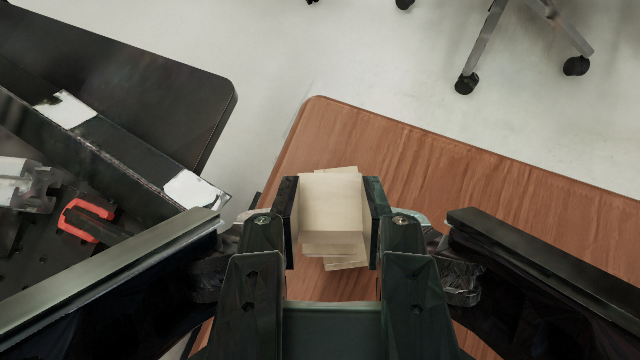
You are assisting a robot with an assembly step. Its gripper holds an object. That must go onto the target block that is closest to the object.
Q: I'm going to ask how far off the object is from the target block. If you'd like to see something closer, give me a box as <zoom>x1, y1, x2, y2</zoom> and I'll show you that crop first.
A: <zoom>270, 150, 380, 260</zoom>
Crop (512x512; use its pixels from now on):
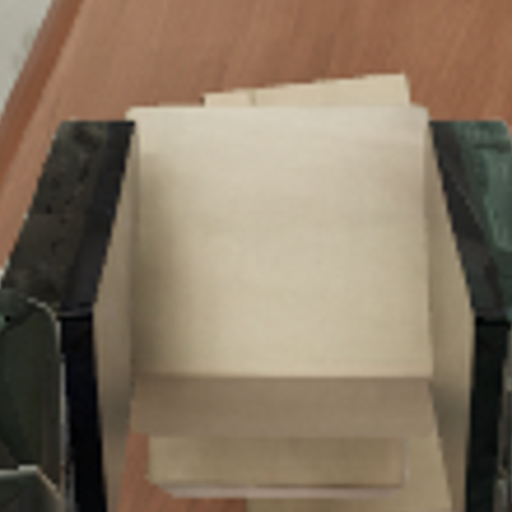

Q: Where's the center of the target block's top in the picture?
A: (278, 348)

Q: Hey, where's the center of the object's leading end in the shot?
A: (278, 302)

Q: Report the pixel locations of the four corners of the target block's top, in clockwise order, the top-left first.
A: (152, 216), (406, 218), (411, 488), (145, 485)

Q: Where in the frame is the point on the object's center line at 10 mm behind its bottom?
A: (278, 253)

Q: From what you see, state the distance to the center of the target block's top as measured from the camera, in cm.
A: 17.2 cm

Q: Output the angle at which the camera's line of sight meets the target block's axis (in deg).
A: 8

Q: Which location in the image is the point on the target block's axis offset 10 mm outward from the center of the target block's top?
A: (279, 336)

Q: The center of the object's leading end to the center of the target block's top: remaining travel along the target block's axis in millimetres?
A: Unclear from nearly end-on: probably 18 to 36 mm. A side view would help.

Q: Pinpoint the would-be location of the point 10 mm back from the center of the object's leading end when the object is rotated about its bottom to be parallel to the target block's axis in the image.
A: (279, 285)

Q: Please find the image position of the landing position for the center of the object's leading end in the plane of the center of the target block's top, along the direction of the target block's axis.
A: (277, 334)

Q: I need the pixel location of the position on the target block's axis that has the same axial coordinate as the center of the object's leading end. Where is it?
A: (280, 319)

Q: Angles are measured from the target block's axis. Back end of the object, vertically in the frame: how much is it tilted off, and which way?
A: 18°, up

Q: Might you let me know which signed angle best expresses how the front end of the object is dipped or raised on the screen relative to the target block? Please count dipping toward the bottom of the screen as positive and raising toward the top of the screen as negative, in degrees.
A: +18°
